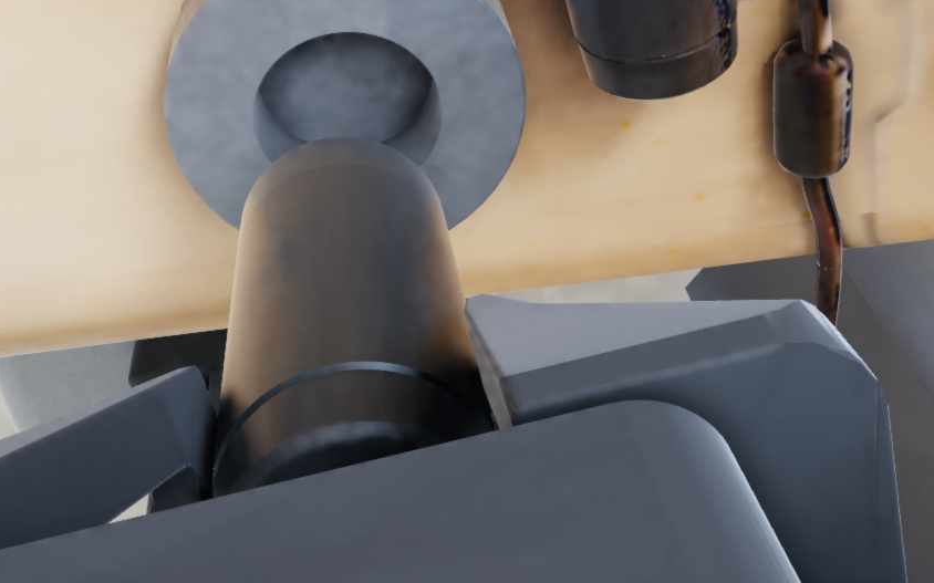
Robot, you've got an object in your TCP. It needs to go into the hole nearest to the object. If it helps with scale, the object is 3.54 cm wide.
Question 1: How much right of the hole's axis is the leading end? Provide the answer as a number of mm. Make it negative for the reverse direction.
-2.3
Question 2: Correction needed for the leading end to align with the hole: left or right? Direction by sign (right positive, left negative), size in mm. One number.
2.3
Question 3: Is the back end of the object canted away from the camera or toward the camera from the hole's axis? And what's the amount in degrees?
toward, 13°
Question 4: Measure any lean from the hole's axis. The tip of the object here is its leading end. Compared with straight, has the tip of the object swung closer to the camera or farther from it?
farther
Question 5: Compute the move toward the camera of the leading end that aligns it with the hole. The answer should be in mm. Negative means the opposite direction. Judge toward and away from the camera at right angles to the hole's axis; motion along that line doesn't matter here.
0.4
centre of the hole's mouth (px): (348, 118)
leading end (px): (343, 232)
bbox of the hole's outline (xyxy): [253, 32, 442, 195]
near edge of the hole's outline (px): (343, 32)
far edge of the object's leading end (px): (350, 322)
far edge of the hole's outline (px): (353, 196)
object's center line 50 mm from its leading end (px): (353, 376)
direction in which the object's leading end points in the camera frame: [-0.12, -0.39, 0.92]
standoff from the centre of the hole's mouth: 38.6 mm
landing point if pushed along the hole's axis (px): (337, 120)
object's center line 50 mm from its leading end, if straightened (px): (355, 442)
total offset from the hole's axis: 2.3 mm
